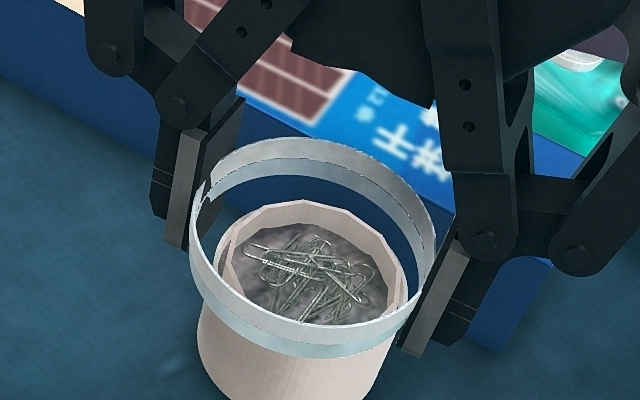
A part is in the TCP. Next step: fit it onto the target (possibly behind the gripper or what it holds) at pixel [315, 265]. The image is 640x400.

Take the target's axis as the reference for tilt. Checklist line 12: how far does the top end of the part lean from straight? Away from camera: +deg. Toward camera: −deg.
-2°
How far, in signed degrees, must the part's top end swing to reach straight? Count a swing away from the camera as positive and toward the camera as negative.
+2°
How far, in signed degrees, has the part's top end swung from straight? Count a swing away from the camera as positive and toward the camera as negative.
-2°
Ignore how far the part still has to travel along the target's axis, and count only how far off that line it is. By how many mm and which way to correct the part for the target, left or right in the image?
2.9 mm right
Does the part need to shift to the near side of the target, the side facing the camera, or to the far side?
far
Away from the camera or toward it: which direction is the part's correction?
Away from the camera.
